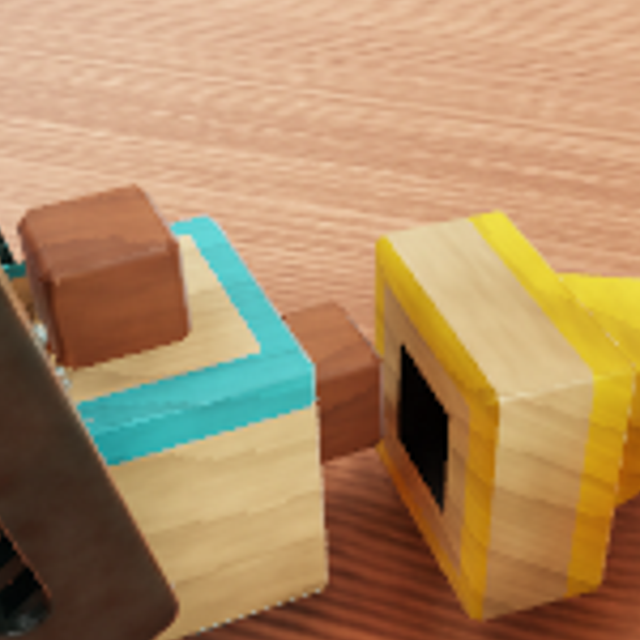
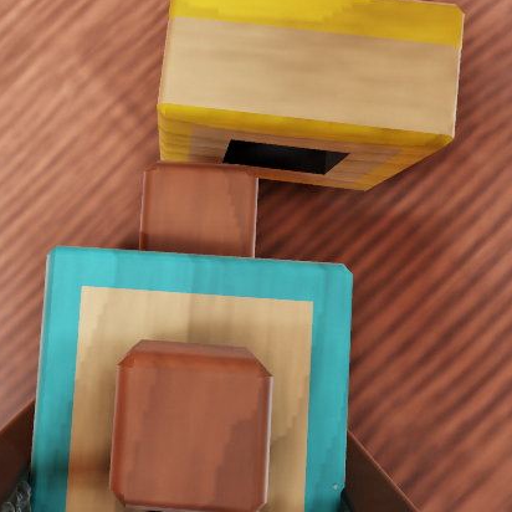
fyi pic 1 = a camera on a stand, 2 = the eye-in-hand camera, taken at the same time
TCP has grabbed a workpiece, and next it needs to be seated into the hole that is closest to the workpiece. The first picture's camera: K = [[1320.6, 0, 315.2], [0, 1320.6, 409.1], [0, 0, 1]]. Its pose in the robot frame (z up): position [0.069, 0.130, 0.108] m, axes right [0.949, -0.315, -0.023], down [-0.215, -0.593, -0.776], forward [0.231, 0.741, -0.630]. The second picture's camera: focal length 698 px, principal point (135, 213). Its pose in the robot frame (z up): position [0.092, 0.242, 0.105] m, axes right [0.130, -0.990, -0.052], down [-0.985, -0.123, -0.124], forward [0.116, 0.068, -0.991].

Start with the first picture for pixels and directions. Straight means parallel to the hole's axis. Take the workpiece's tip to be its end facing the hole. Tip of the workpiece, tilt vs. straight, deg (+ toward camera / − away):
-2°
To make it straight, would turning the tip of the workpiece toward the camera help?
Yes
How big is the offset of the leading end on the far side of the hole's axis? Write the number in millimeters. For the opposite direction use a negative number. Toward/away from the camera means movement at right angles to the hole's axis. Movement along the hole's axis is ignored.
6.7
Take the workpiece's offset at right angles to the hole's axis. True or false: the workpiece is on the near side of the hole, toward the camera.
False
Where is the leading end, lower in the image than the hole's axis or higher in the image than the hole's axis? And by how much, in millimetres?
7.5 mm higher
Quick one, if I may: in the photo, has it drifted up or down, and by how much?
Up, 7.5 mm
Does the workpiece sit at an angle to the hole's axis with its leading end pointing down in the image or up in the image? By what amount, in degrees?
4 deg up
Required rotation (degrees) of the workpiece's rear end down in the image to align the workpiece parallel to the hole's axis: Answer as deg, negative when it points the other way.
-4
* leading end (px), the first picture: (364, 370)
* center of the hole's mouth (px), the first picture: (421, 427)
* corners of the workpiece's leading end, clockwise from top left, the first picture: (339, 290), (388, 355), (390, 451), (344, 384)
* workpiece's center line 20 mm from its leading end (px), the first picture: (196, 420)
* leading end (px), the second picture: (200, 169)
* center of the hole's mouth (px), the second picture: (280, 158)
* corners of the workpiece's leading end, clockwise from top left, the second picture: (144, 157), (260, 163), (248, 180), (149, 174)
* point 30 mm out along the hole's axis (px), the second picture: (254, 398)
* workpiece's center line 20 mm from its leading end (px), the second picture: (190, 329)
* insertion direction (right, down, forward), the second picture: [0.13, -0.98, 0.12]
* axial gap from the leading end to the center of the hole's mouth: 2.9 mm
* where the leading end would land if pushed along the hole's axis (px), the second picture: (202, 147)
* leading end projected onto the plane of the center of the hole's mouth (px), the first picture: (388, 365)
